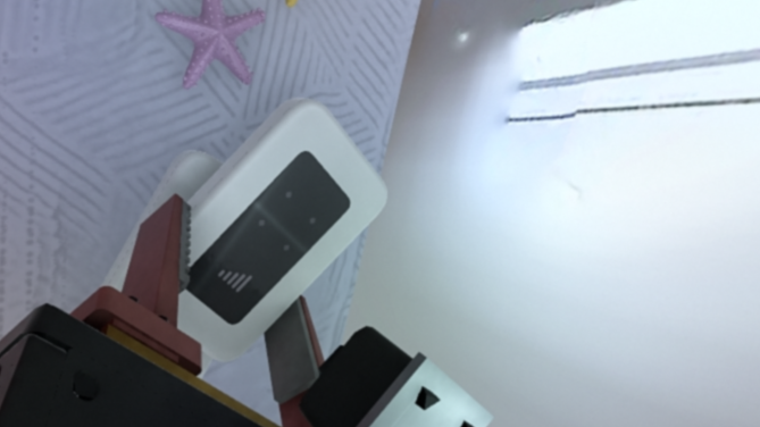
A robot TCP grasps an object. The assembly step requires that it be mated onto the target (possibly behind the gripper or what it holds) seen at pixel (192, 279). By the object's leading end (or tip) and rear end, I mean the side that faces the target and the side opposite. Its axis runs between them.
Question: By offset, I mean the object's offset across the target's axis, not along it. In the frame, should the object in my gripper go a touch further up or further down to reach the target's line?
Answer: down

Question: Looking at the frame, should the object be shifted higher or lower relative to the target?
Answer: Lower

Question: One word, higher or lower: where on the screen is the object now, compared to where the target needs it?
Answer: higher

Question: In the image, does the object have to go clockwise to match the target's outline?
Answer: No.

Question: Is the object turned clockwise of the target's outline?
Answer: Yes.

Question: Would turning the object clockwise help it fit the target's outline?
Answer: No.

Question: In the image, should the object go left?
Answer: Yes

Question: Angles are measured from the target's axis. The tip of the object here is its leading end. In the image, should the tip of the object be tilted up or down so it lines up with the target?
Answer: down

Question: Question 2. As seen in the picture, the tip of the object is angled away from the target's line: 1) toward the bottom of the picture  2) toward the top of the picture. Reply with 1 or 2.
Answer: 2

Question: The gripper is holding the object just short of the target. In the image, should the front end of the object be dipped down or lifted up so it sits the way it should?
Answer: down

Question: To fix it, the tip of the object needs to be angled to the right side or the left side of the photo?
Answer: It needs to be angled to the left side.
